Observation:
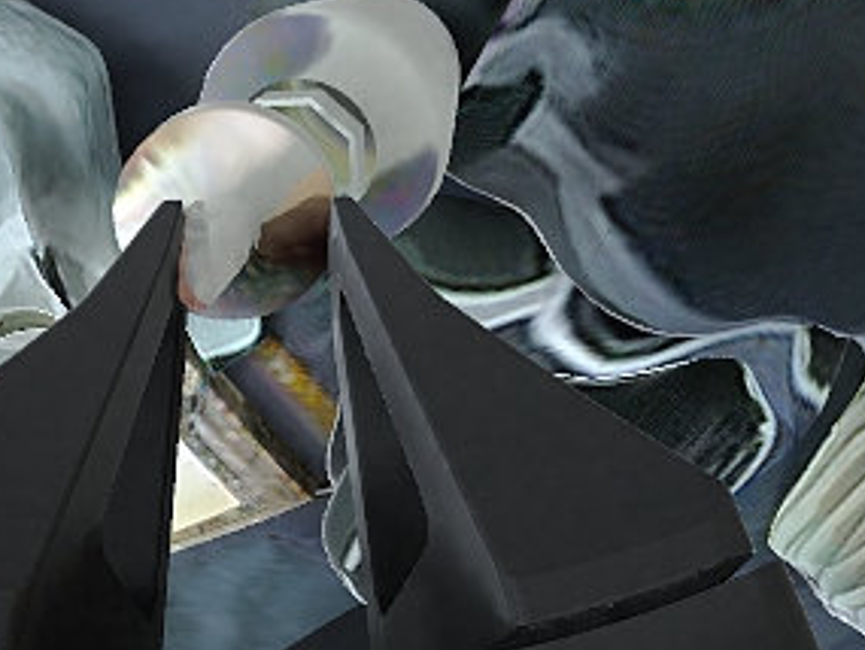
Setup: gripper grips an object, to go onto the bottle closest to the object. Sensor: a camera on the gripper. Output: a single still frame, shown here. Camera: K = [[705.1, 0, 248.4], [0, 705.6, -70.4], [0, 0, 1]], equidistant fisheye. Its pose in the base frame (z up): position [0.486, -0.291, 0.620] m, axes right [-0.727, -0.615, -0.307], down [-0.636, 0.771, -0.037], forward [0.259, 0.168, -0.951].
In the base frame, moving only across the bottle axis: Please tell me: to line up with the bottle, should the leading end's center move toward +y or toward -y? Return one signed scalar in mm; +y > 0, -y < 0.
-2
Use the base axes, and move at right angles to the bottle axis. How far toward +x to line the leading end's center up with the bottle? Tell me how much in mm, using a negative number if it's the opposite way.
-3
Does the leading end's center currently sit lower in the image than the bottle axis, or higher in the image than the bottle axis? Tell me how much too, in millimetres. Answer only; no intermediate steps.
Higher, 1 mm
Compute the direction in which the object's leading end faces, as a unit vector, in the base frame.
[0.15, 0.17, -0.97]
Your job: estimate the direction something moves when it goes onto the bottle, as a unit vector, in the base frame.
[0.00, 0.00, -1.00]
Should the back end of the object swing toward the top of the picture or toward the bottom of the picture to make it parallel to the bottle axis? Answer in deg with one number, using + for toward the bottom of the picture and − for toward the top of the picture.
1.7
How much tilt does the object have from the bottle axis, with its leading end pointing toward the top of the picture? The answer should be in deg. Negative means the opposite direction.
-1.7
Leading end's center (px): (232, 198)
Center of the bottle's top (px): (288, 166)
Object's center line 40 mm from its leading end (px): (197, 291)
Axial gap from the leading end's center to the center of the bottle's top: 25 mm
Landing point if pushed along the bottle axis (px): (271, 161)
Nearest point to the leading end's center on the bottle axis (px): (252, 204)
